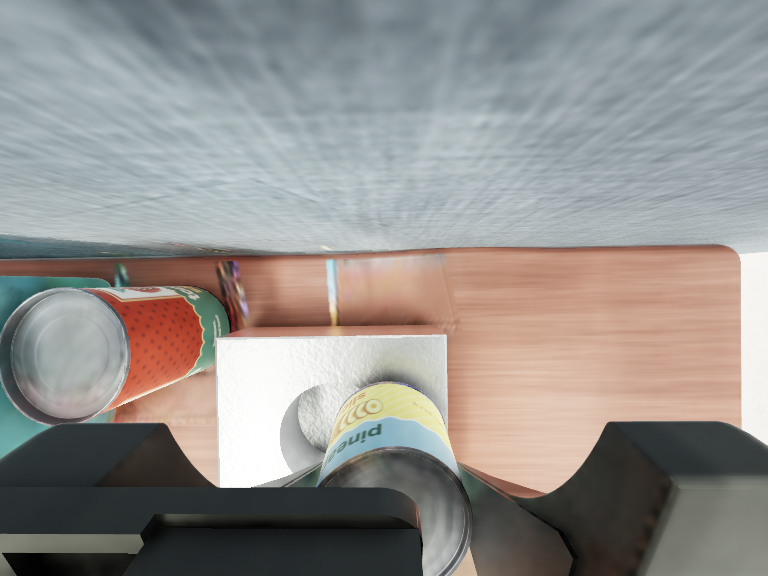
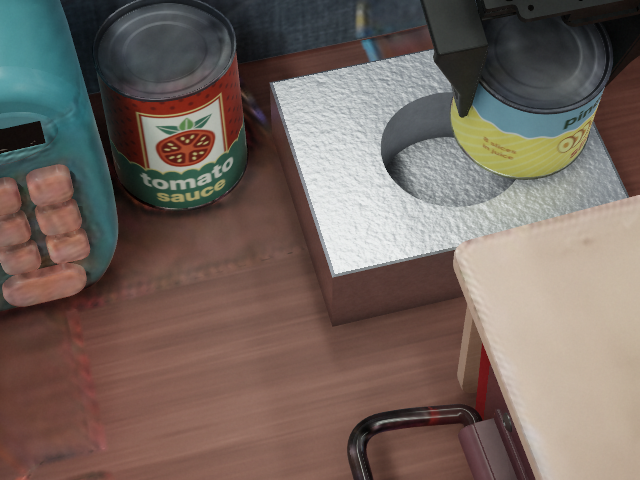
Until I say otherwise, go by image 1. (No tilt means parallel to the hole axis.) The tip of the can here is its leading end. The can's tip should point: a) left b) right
b
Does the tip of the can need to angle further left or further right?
Further right
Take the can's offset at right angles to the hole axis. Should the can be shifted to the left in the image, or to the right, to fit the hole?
It should be shifted to the left.
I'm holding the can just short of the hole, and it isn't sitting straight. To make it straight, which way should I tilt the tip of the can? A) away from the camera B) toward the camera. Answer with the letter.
A
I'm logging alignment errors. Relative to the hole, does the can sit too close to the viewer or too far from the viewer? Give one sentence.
It sits too close to the viewer.
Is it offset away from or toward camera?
Toward
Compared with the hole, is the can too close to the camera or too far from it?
Too close
